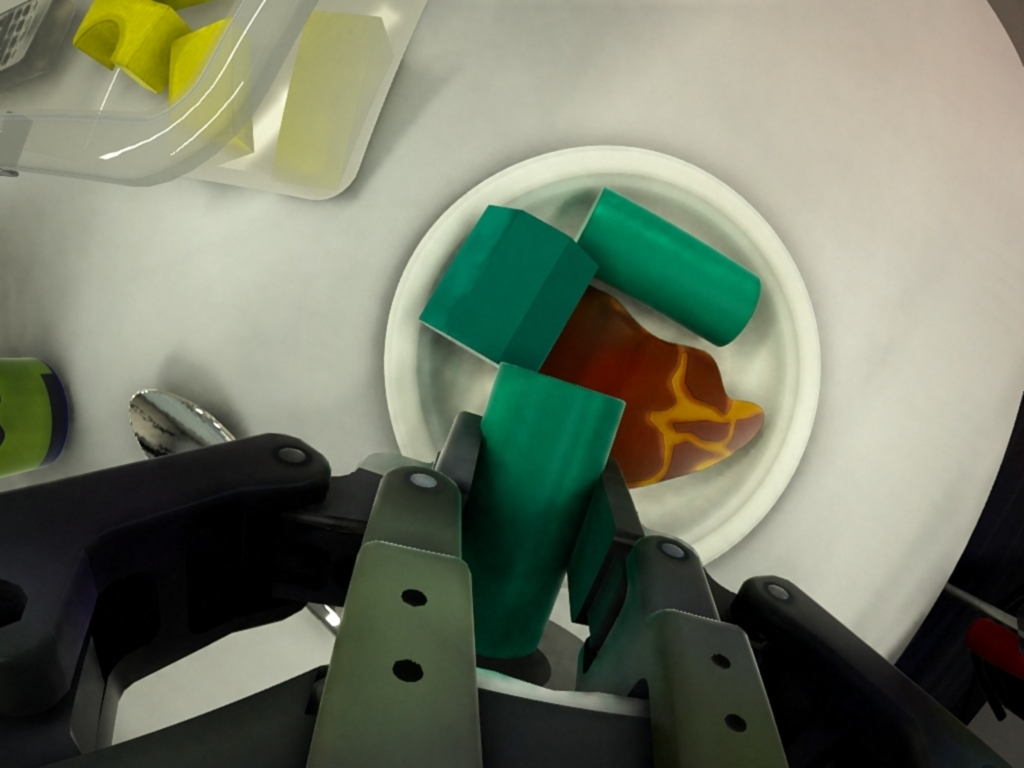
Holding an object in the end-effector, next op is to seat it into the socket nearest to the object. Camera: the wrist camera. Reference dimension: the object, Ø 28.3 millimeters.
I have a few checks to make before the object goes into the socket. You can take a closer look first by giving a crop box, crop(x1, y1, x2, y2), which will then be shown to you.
crop(120, 218, 670, 768)
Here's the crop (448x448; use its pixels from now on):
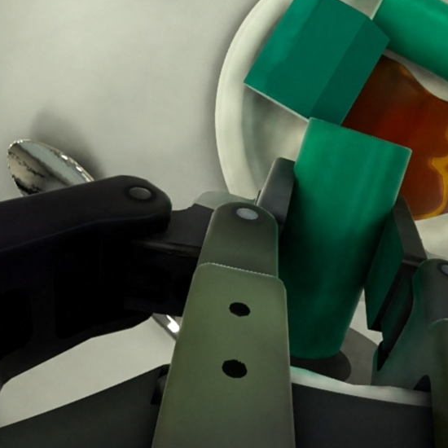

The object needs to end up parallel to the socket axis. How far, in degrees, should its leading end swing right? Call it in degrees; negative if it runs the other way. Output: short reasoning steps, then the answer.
Leading end at (294, 331)
50 mm back along its center line: (350, 167)
If it were straight, that would be at (351, 167)
The difference has a component of 1.2 px left
At about 3.8 px/mm, that's 1.2 / 3.8 = 0.3 mm
Its rear end leans asin(0.3 / 50) = 0° that way
Answer: 0

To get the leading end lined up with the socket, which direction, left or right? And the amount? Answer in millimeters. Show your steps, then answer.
Leading end at (294, 331), socket at (301, 354)
Gap along the axis ≈ 8.0 mm
Pushed straight in, it lands at (286, 353)
Its miss has a component of 14.3 px left
Scale that way ≈ 3.39 px/mm
Offset = 14.3 / 3.39 = 4.2 mm
Answer: 4.2 mm right

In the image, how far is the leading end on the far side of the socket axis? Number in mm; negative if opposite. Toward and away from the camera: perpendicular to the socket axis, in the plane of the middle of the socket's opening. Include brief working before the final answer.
Leading end at (294, 331), socket at (301, 354)
Gap along the axis ≈ 8.0 mm
Pushed straight in, it lands at (286, 353)
Its miss has a component of 4.0 px closer to the camera
Scale that way ≈ 1.65 px/mm
Offset = 4.0 / 1.65 = 2.4 mm
Answer: -2.4

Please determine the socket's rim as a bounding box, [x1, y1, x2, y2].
[249, 326, 351, 386]

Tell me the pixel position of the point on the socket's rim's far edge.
(308, 332)

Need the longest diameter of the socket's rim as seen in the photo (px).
106

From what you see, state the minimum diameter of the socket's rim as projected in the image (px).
52

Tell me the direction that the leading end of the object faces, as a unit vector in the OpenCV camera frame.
[-0.31, 0.95, 0.03]
